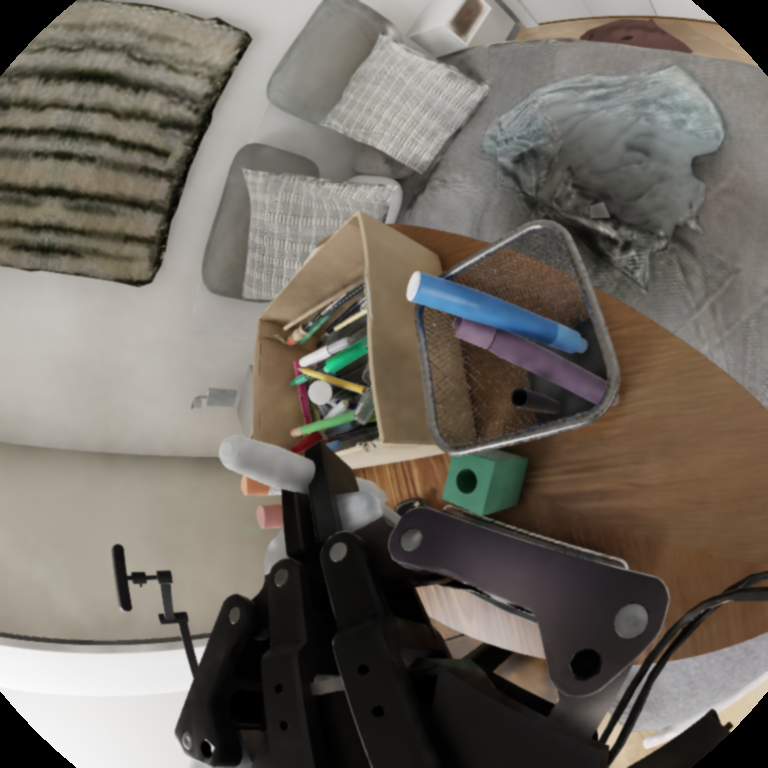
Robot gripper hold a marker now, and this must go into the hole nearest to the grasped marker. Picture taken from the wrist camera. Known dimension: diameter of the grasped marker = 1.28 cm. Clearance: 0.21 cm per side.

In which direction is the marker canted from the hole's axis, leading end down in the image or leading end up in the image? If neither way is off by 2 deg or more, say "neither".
Down
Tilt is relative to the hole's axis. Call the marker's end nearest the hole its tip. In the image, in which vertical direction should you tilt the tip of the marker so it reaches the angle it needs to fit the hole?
Up
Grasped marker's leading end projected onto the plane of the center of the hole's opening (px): (466, 488)
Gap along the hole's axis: 71.9 mm
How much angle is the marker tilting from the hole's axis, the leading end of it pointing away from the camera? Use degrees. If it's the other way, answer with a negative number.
28.8
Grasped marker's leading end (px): (385, 499)
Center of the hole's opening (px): (466, 481)
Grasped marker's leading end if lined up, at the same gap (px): (386, 490)
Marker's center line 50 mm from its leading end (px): (341, 487)
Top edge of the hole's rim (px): (464, 468)
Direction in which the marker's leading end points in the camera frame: [0.35, 0.40, 0.85]
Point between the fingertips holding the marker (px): (318, 468)
